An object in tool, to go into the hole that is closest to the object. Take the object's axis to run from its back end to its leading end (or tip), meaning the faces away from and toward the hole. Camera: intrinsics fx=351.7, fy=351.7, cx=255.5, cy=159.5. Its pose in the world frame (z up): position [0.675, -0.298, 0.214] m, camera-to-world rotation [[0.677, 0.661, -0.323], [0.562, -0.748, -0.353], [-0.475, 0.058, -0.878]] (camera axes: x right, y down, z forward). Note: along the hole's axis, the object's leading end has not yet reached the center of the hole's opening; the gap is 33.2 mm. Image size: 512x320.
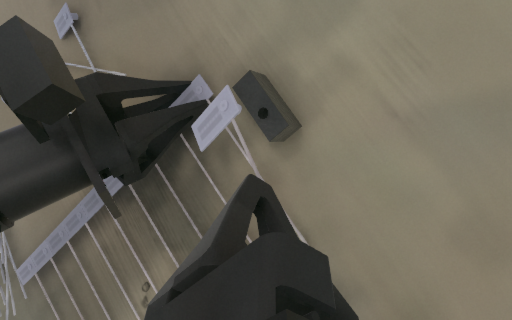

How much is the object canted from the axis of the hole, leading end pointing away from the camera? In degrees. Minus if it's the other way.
-16
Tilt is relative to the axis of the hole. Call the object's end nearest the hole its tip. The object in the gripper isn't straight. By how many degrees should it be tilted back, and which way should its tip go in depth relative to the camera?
16°, tip away from the camera
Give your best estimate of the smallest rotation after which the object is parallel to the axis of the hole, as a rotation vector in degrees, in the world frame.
[-3, 16, 0]
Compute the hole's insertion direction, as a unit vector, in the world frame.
[0.00, 0.00, -1.00]
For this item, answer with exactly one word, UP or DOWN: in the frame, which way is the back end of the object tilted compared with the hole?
UP
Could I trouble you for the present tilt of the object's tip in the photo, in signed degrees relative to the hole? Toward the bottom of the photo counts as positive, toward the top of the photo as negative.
+6°
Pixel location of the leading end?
(238, 109)
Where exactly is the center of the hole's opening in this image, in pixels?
(263, 113)
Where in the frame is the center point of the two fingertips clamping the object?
(259, 184)
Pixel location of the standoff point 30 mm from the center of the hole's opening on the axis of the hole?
(240, 110)
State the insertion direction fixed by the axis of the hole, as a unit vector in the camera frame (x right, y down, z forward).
[0.47, -0.06, 0.88]
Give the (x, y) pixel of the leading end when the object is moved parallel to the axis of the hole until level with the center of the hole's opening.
(263, 112)
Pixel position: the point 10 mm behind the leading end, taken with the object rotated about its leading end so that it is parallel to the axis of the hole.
(229, 108)
